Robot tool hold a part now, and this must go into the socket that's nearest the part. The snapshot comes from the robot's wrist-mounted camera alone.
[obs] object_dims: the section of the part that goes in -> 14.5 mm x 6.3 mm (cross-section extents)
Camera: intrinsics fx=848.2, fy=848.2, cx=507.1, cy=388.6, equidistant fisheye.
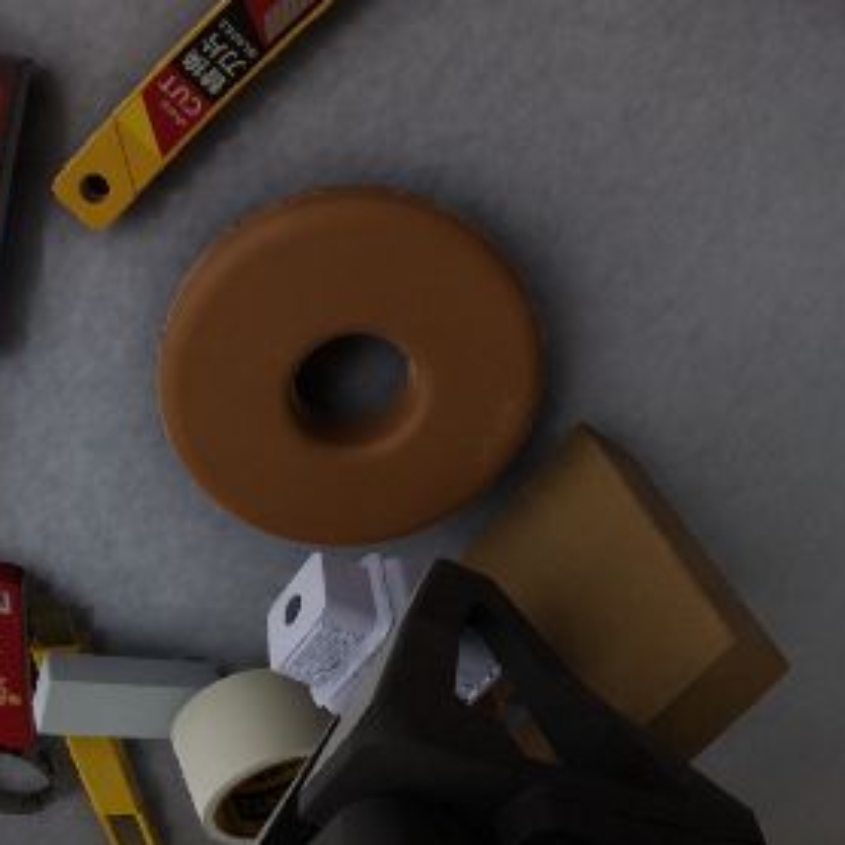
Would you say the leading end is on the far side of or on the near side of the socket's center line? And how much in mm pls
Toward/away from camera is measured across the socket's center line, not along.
0 mm
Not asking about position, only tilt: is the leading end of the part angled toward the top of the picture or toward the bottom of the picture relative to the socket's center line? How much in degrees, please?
3° up
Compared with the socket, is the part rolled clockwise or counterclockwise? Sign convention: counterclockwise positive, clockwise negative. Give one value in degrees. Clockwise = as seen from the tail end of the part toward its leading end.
-4
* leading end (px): (510, 684)
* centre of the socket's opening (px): (532, 691)
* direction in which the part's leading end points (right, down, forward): [0.75, 0.43, 0.50]
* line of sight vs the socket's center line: 49°
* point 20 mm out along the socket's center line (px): (465, 666)
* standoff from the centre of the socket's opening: 6 mm
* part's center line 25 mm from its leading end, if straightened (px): (422, 650)
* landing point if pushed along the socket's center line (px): (531, 691)
